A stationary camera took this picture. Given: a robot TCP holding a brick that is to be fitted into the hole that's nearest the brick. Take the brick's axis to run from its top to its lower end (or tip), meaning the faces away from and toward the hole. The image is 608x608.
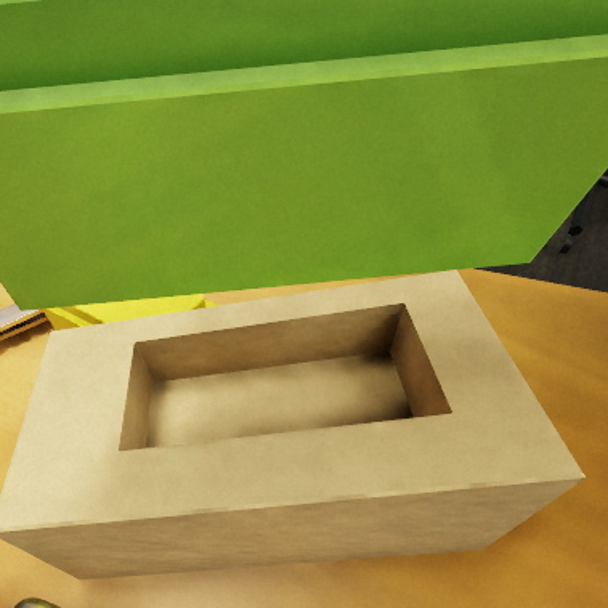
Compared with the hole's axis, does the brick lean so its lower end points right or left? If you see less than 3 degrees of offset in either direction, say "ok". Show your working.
Lower end at (260, 205)
10 mm back along its center line: (265, 116)
If it were straight, that would be at (255, 111)
The difference has a component of 9.9 px right
At about 8.75 px/mm, that's 9.9 / 8.75 = 1.1 mm
Its top leans asin(1.1 / 10) = 6° that way, so its lower end points left
Answer: Left
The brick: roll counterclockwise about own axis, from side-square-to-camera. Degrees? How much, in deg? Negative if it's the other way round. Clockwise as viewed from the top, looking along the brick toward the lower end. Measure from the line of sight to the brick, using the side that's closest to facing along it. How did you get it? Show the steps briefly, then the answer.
Across its lower end, its midline runs from (34, 225) to (486, 184)
Square to the camera, that would run from (41, 202) to (497, 208)
So it's rolled about 9° counterclockwise
Answer: 9
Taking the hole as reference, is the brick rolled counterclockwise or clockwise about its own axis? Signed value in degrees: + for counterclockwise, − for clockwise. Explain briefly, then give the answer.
Across its lower end, its midline runs from (34, 225) to (486, 184)
Matched to the hole, that would run from (35, 220) to (489, 188)
So it's rolled about 2° counterclockwise
Answer: 2
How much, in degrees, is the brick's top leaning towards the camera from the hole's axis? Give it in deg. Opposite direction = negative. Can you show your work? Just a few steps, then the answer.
Lower end at (260, 205)
10 mm back along its center line: (265, 116)
If it were straight, that would be at (255, 111)
The difference has a component of 4.7 px towards the camera
At about 3.25 px/mm, that's 4.7 / 3.25 = 1.4 mm
Its top leans asin(1.4 / 10) = 8° that way, so its lower end points away from the camera
Answer: 8
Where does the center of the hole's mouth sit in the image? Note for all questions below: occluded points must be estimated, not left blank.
(270, 372)
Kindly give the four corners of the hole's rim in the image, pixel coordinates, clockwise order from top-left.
(133, 342), (403, 302), (454, 413), (118, 451)
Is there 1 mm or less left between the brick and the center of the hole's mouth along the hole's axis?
No
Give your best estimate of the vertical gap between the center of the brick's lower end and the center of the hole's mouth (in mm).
33.3 mm
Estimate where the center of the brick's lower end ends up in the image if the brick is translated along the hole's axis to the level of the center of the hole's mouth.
(269, 373)
